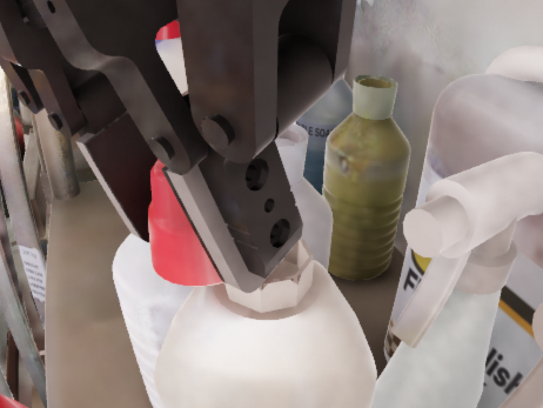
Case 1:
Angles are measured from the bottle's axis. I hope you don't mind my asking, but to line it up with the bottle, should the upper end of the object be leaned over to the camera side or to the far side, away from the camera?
Camera side

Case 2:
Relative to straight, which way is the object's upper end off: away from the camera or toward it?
Its upper end is off away from the camera.

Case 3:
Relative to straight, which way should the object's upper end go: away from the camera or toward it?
Its upper end should go toward the camera.

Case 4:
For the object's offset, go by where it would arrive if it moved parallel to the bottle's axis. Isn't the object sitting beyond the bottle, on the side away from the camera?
No

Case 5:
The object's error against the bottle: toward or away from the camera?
Toward

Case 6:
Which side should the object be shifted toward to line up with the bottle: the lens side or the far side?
the far side

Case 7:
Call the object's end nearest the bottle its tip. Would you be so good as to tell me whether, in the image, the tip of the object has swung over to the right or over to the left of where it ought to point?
It has swung 10° over to the right.

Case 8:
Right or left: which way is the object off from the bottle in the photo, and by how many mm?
Left, 15.5 mm
